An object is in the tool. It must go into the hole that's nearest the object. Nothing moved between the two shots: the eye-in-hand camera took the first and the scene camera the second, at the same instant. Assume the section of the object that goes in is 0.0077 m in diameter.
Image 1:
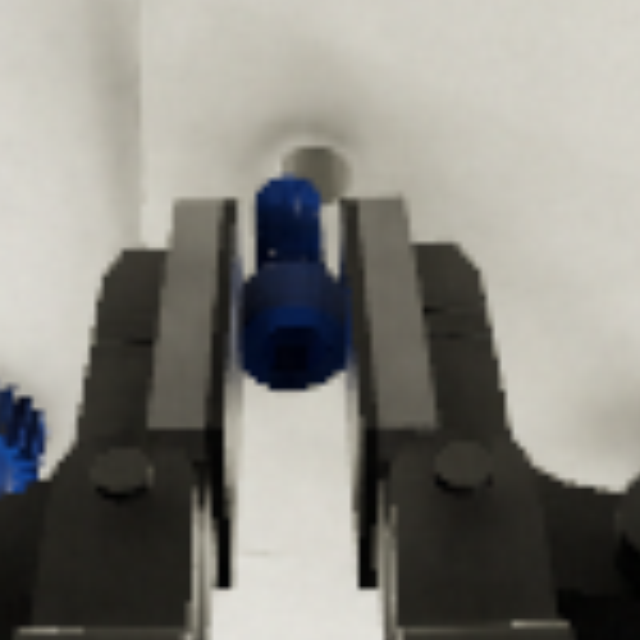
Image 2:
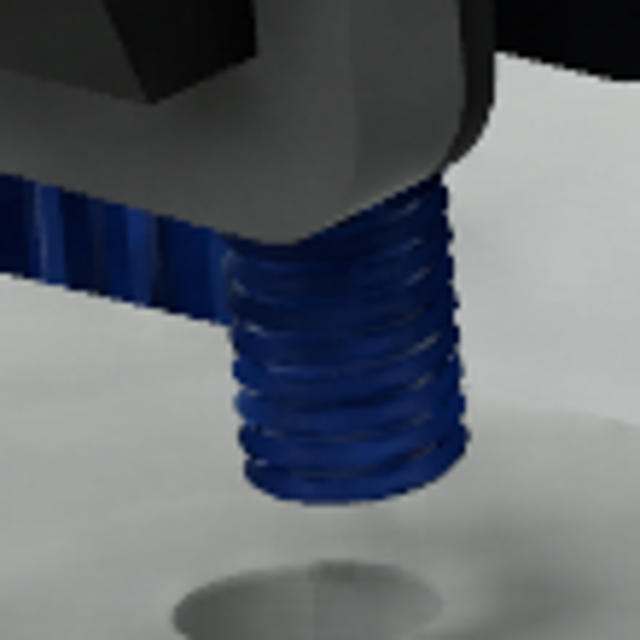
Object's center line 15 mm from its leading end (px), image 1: (290, 281)
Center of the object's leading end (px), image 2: (355, 457)
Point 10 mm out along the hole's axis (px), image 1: (309, 232)
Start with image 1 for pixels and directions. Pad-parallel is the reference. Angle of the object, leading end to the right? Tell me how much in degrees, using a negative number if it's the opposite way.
-1.2
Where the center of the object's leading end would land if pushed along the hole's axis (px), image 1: (288, 178)
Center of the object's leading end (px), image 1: (287, 201)
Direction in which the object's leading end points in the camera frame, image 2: [0.06, 0.91, 0.40]
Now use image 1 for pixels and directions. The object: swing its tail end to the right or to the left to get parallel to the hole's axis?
Left
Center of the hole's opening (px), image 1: (313, 178)
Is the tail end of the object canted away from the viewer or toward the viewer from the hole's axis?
Toward
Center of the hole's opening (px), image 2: (308, 602)
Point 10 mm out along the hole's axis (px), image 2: (286, 320)
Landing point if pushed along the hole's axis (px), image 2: (364, 577)
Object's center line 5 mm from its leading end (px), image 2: (343, 322)
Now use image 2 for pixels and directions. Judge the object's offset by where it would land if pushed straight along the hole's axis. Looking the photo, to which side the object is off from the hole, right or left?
Right
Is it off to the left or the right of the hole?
right
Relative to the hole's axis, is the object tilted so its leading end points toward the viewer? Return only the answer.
No
